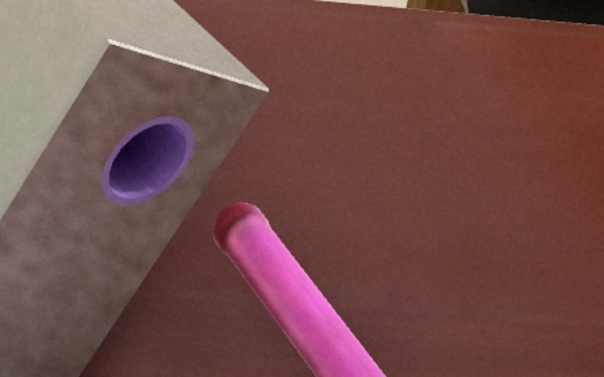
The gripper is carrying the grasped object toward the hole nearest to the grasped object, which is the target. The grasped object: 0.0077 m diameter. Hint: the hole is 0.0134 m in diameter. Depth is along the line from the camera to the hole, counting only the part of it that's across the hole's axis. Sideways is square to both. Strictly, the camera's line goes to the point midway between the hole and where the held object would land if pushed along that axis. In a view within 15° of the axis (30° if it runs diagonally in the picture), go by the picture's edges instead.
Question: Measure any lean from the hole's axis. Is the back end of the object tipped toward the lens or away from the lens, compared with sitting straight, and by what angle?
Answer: Away from the lens, 2°
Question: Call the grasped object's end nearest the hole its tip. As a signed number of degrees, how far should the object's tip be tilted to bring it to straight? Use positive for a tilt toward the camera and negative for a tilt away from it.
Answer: -2°
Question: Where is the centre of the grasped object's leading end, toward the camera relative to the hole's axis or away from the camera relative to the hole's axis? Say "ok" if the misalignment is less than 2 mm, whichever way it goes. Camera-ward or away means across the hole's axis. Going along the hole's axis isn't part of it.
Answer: away
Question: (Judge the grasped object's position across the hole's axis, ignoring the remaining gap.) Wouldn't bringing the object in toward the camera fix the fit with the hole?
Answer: Yes
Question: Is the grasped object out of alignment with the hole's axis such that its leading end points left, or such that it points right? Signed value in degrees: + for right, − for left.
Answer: 5
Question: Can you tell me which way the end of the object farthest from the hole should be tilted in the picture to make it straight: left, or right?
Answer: Right
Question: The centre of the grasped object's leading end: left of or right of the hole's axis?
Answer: right
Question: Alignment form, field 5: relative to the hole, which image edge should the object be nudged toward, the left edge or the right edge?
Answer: Left edge
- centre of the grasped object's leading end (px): [231, 217]
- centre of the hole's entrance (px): [148, 161]
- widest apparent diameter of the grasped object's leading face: 53 px
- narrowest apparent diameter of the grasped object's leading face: 28 px
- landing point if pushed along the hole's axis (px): [181, 164]
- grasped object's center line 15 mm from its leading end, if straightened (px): [295, 285]
